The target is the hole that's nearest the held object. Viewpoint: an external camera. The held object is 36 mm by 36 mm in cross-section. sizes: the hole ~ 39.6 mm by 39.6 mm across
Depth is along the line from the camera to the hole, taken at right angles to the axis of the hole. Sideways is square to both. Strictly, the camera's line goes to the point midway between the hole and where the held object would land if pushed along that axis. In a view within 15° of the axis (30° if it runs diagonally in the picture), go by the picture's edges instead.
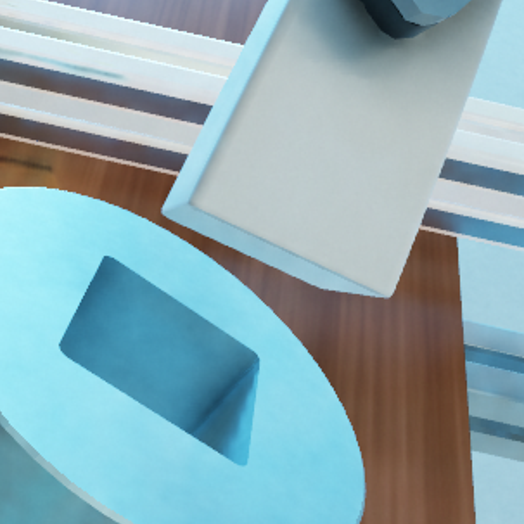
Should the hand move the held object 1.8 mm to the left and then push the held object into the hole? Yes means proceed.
No. Tilt the held object's back end 15° to the right and 27° nearer to the camera, pivoting on its leading end. Turn it 2° clockwise, as seen from its back end. Then make that move, and guide it straight in.
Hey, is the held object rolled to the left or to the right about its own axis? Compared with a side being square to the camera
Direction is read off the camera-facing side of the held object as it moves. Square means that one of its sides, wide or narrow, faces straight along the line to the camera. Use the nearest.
right
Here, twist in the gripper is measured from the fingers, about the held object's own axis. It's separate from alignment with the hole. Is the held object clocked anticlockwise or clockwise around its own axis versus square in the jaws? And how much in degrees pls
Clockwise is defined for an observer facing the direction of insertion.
1° anticlockwise
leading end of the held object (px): [264, 253]
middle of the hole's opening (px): [170, 353]
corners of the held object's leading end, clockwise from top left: [158, 214], [187, 205], [394, 301], [323, 290]
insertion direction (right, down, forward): [-0.53, 0.65, 0.54]
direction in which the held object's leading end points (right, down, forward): [-0.40, 0.91, 0.11]
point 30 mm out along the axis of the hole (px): [265, 235]
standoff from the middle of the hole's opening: 27.3 mm
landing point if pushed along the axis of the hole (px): [178, 359]
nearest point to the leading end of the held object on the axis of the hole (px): [256, 247]
